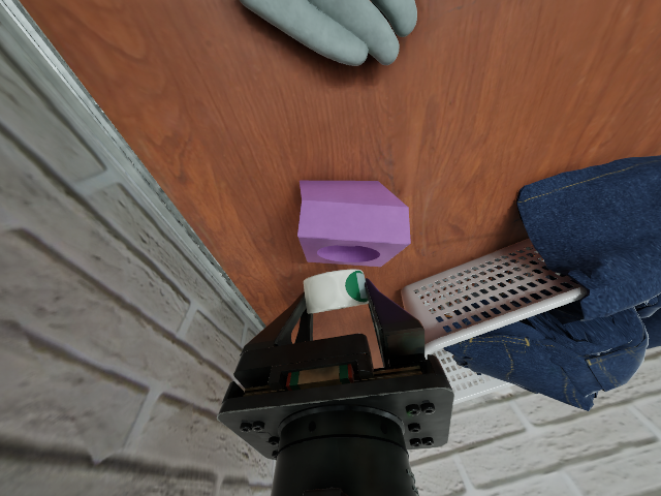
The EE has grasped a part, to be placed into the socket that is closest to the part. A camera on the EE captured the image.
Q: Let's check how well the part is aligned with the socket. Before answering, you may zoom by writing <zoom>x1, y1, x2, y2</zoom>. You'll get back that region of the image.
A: <zoom>260, 190, 410, 340</zoom>
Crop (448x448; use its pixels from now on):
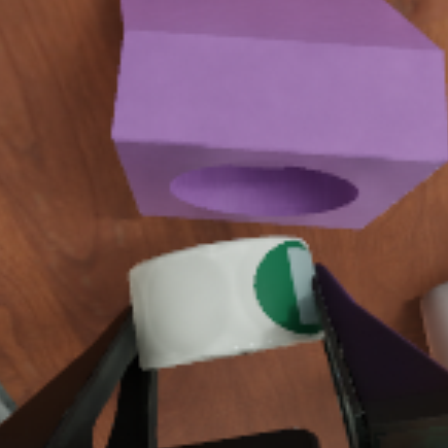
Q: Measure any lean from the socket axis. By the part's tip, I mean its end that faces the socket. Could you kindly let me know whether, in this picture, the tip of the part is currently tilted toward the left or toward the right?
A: The tip is tilted toward the left.
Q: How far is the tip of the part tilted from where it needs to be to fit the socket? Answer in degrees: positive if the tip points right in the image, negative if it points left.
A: -13°
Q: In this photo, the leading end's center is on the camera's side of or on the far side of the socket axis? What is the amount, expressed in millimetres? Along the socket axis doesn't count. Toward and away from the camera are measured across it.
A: Can't tell exactly from this view: probably between 0.0 mm and 14.0 mm to the far side. I'd look again from closer, or from another side.
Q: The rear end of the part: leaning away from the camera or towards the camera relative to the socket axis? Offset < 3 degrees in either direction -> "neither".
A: neither
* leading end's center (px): (217, 257)
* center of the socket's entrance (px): (262, 193)
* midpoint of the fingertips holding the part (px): (229, 302)
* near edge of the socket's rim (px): (267, 164)
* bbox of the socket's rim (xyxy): [169, 164, 358, 215]
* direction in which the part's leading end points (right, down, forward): [-0.16, -0.94, 0.29]
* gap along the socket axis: 18.5 mm
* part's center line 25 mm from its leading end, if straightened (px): (212, 344)
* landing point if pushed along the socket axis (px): (221, 198)
